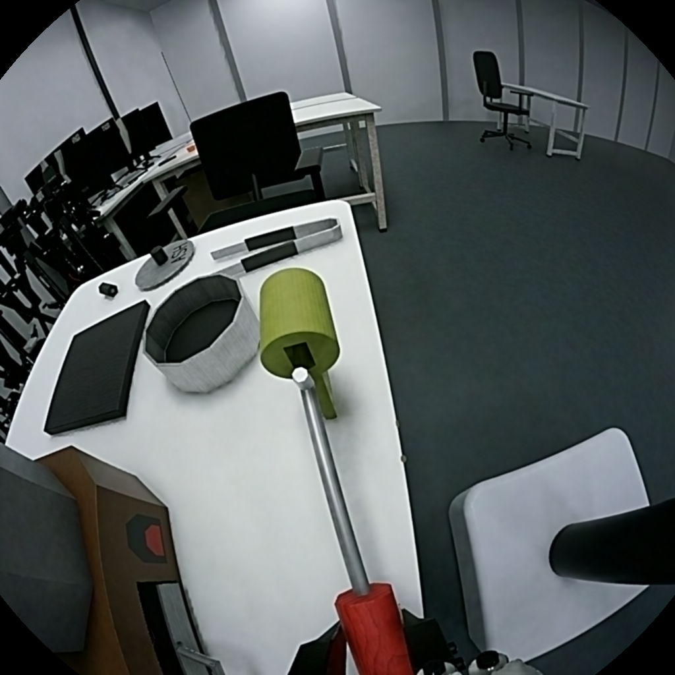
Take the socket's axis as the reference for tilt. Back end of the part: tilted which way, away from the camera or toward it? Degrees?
Away from the camera, 9°

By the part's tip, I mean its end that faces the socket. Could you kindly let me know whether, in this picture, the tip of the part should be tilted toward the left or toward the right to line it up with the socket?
The tip should be tilted toward the right.

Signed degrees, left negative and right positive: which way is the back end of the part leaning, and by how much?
+4°

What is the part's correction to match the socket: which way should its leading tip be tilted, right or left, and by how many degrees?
Right, 4 degrees

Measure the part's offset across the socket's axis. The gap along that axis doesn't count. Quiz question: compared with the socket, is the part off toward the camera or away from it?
Away from it

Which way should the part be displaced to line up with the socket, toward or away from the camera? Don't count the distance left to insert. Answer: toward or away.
toward

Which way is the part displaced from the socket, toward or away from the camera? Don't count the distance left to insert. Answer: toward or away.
away
